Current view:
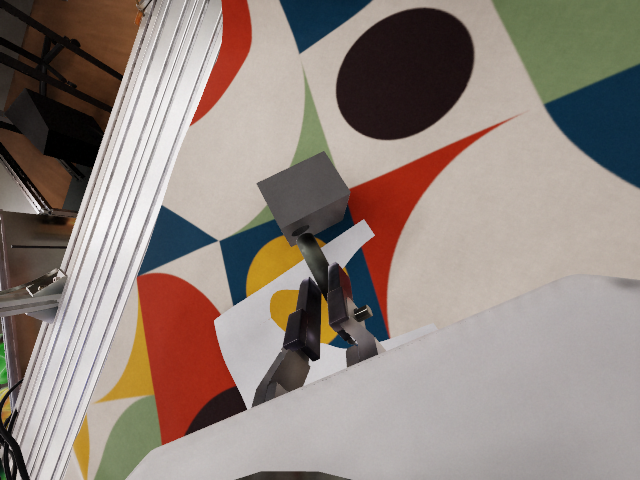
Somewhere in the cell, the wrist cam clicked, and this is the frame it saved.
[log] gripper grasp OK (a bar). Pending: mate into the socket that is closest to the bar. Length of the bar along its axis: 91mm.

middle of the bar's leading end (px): (302, 234)
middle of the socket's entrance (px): (300, 230)
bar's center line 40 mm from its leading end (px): (325, 279)
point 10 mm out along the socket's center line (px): (306, 241)
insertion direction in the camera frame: [-0.48, -0.85, 0.22]
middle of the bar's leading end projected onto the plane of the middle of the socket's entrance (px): (300, 230)
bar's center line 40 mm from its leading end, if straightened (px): (326, 278)

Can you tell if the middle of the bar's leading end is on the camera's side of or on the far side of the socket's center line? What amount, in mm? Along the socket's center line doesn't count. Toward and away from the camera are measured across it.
Hard to tell from this view: somewhere between 9.0 mm to the camera's side and 3.0 mm to the far side. I'd look again from closer, or from another side.
